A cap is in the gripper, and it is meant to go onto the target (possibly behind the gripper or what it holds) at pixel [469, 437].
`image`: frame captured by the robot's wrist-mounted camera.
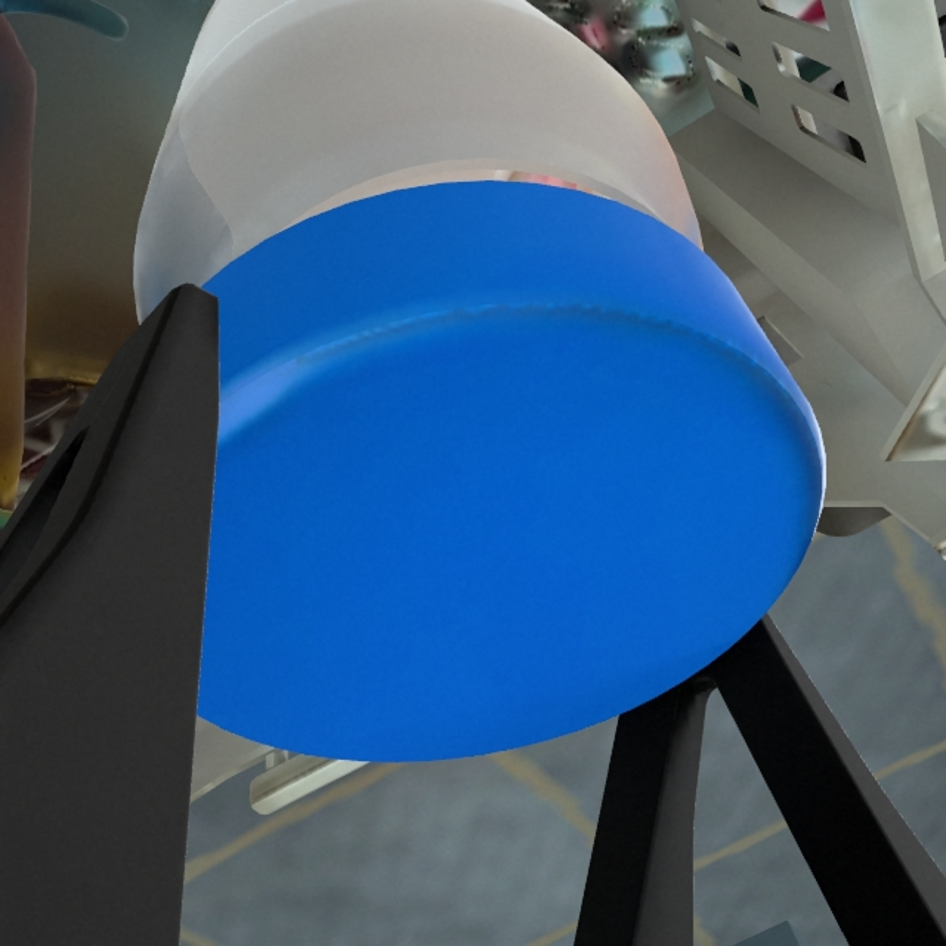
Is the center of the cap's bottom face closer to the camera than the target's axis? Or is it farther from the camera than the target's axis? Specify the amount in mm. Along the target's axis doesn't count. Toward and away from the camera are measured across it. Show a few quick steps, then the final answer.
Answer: Leading end at [456, 474], target at [469, 437]
Gap along the axis ≈ 8.2 mm
Pushed straight on, it lands at [446, 438]
Its miss has a component of 5.2 px closer to the camera
Scale that way ≈ 6.32 px/mm
Offset = 5.2 / 6.32 = 0.8 mm
Answer: Closer, 0.8 mm
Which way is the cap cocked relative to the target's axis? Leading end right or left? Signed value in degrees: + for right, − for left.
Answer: 3
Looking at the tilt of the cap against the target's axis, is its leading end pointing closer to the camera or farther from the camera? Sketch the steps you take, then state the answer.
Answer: Leading end at [456, 474]
10 mm back along its center line: [470, 536]
If it were straight, that would be at [470, 525]
The difference has a component of 11.4 px farther from the camera
At about 6.65 px/mm, that's 11.4 / 6.65 = 1.7 mm
Its rear end leans asin(1.7 / 10) = 10° that way, so its leading end points closer to the camera
Answer: Closer
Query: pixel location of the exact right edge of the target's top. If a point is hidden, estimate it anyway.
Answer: [733, 357]
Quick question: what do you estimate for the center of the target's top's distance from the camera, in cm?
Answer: 12.0 cm
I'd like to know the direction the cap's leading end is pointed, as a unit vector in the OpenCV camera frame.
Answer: [-0.17, -0.71, 0.68]
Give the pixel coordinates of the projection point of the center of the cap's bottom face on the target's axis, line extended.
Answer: [480, 473]
